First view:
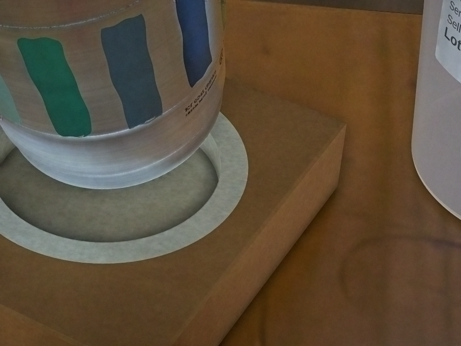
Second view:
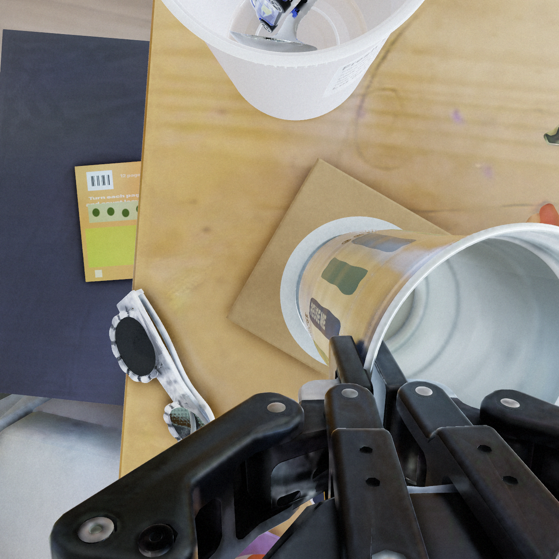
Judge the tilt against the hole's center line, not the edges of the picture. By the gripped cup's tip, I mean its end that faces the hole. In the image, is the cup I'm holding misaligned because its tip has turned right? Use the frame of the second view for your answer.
No

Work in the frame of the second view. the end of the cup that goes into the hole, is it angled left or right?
left

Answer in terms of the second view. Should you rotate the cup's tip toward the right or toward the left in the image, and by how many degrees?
Toward the right, 15.4°

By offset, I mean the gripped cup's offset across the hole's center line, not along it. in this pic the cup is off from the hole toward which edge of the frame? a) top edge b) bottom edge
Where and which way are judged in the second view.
a

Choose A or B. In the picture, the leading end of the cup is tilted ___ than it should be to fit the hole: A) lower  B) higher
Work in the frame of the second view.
B

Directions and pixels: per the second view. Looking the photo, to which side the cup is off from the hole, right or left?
Left
